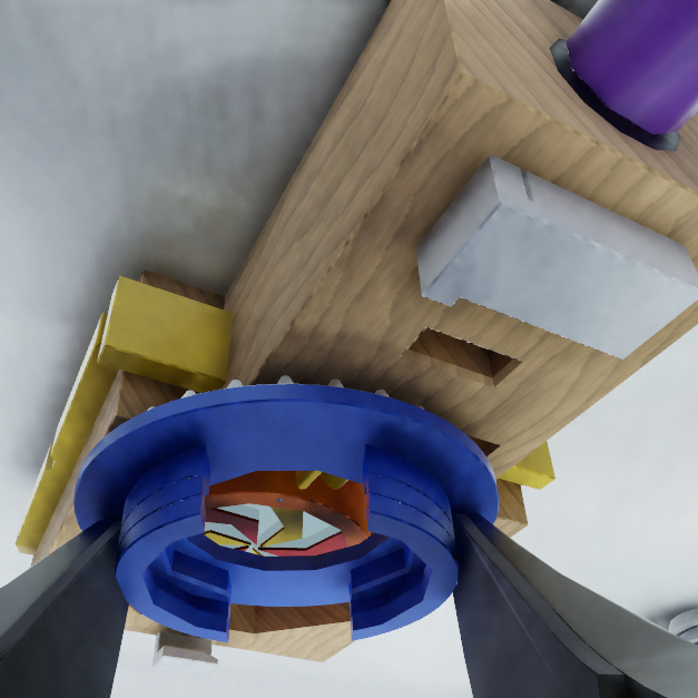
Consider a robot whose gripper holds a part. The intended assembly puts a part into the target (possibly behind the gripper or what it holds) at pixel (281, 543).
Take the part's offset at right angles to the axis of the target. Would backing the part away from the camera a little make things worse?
No
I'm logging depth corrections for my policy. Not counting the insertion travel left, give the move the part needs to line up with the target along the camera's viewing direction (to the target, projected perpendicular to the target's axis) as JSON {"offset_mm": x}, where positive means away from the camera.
{"offset_mm": 26.9}
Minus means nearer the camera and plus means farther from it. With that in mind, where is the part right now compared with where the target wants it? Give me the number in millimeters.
-26.9 mm
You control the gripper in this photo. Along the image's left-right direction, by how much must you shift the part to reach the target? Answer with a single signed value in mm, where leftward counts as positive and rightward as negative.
+1.2 mm
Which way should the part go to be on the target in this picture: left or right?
left
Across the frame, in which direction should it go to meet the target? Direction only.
left
